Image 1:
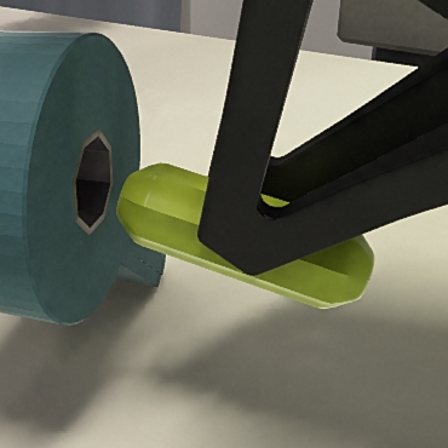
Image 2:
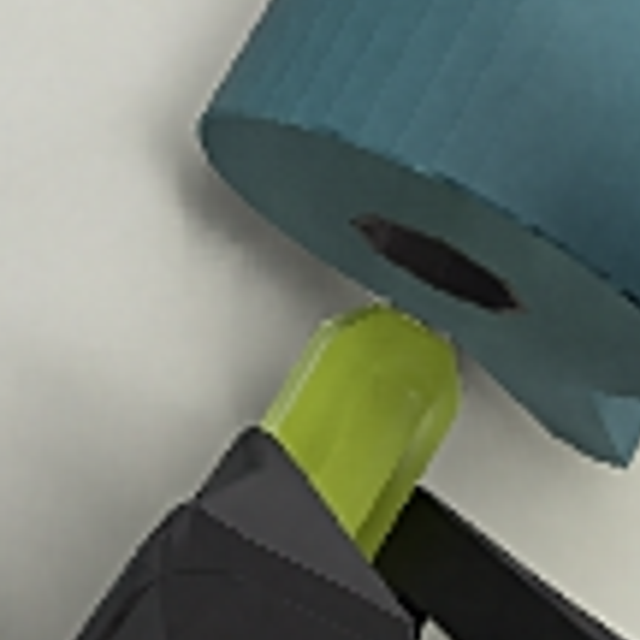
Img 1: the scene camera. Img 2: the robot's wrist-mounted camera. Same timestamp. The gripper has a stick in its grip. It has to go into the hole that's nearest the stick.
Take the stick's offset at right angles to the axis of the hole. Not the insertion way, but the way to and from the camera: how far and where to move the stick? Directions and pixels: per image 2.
3.5 mm closer to the camera
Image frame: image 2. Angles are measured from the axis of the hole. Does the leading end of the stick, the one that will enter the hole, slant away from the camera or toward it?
toward
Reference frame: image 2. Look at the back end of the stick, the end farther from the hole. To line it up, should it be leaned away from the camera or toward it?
Toward it
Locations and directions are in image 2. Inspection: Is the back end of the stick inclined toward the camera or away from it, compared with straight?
The back end is inclined 14° away from the camera.
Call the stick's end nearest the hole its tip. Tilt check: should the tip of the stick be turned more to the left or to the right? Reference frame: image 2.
left
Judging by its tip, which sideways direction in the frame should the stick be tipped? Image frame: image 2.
Left
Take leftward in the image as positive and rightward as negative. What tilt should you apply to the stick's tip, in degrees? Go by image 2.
2°
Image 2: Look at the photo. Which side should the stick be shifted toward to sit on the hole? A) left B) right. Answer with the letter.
A
